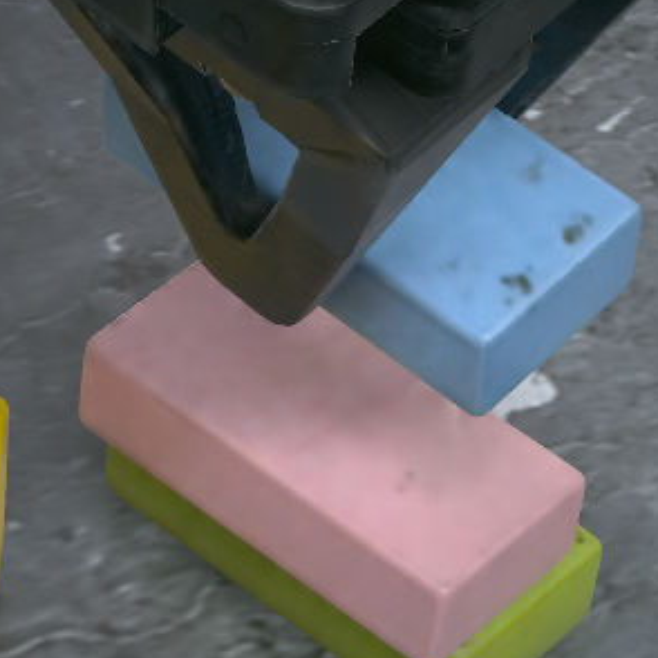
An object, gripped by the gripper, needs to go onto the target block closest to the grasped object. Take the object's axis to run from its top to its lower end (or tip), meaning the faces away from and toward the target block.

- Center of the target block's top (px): [334, 406]
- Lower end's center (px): [363, 218]
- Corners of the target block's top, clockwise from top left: [79, 339], [232, 230], [593, 474], [446, 597]
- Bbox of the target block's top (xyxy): [79, 230, 593, 597]
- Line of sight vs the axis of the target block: 45°
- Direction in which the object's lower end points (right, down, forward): [-0.03, 0.60, 0.80]
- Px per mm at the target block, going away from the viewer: 5.6
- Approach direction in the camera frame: [-0.11, 0.70, 0.71]
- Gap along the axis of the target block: 32.6 mm
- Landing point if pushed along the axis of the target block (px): [334, 405]
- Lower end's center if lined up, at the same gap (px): [364, 218]
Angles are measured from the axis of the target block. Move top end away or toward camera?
away
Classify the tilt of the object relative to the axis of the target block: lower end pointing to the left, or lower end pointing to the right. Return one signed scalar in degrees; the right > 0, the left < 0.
3
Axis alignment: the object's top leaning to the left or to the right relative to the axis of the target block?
Left
